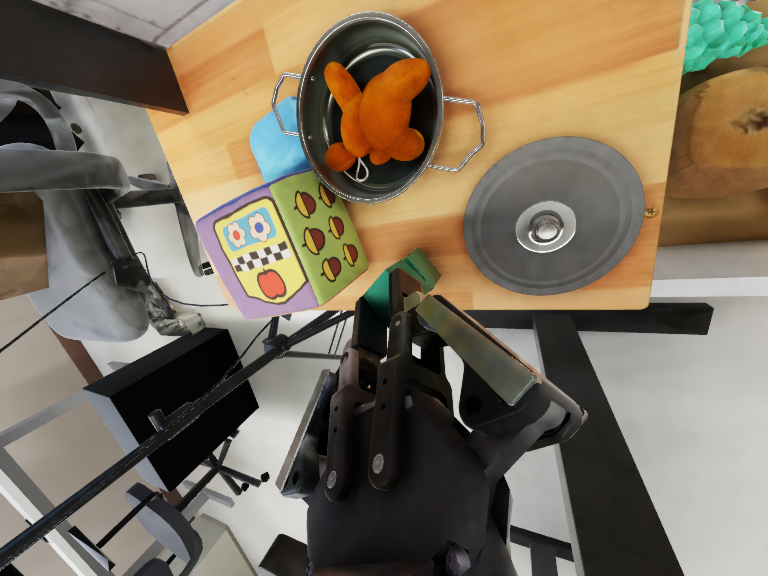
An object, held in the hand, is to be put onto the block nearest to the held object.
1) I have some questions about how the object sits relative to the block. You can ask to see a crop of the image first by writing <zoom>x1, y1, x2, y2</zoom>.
<zoom>360, 230, 470, 340</zoom>
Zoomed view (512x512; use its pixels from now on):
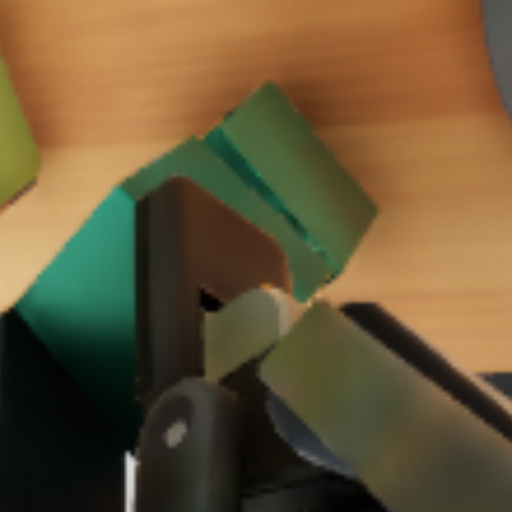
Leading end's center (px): [204, 263]
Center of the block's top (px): [211, 253]
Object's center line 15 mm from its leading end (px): [168, 296]
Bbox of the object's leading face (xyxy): [83, 131, 336, 387]
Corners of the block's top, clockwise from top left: [88, 232], [216, 124], [343, 275], [206, 371]
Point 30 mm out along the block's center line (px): [141, 333]
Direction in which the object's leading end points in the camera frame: [0.41, -0.32, 0.86]
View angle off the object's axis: 28°
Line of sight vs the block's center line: 29°
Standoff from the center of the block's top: 3 mm
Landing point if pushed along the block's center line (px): [210, 256]
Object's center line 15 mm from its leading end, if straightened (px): [170, 302]
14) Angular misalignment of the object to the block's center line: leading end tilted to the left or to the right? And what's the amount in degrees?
1° right
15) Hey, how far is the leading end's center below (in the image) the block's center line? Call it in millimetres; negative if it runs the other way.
1
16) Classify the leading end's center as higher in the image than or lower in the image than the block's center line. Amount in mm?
1 mm lower
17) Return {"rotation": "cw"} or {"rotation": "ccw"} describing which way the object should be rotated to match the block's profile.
{"rotation": "cw"}
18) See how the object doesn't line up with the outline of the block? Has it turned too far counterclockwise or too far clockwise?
counterclockwise
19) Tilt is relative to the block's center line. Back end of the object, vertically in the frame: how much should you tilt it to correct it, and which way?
3°, down
